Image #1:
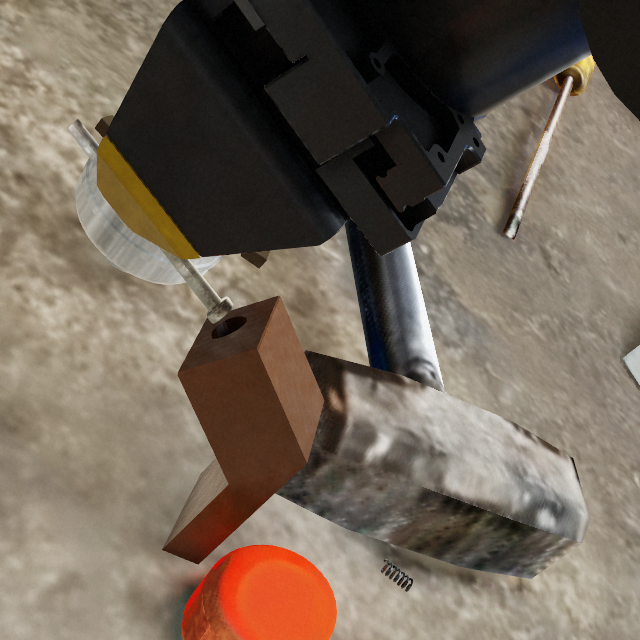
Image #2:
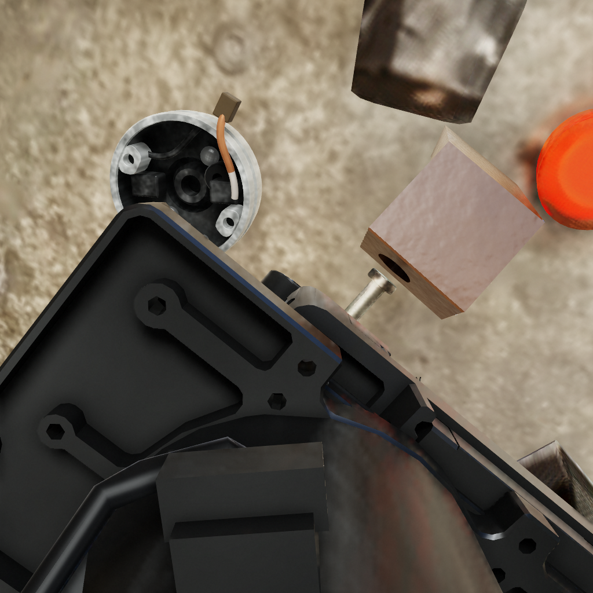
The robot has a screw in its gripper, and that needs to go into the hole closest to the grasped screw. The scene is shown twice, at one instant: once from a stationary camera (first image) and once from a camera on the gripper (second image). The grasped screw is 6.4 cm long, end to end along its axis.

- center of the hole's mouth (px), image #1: [229, 326]
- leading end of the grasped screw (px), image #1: [223, 313]
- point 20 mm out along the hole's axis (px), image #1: [200, 261]
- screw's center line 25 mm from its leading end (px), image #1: [166, 241]
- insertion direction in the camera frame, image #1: [0.36, 0.87, 0.34]
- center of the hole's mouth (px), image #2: [394, 267]
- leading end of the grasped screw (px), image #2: [385, 277]
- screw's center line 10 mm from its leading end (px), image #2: [363, 302]
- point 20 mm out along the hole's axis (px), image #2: [350, 316]
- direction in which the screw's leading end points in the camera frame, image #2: [0.65, -0.74, -0.17]
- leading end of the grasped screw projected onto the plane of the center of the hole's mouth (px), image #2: [394, 267]
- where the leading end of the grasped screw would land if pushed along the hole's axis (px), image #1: [229, 326]
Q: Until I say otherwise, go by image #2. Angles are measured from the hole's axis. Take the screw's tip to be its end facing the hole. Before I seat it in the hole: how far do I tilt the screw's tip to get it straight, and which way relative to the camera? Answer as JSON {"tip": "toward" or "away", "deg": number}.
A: {"tip": "away", "deg": 15}
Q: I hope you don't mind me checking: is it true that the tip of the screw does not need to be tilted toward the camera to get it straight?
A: Yes
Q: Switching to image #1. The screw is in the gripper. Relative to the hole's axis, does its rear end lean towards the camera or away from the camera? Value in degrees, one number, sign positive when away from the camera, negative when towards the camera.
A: 5
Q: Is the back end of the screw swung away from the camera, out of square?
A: Yes
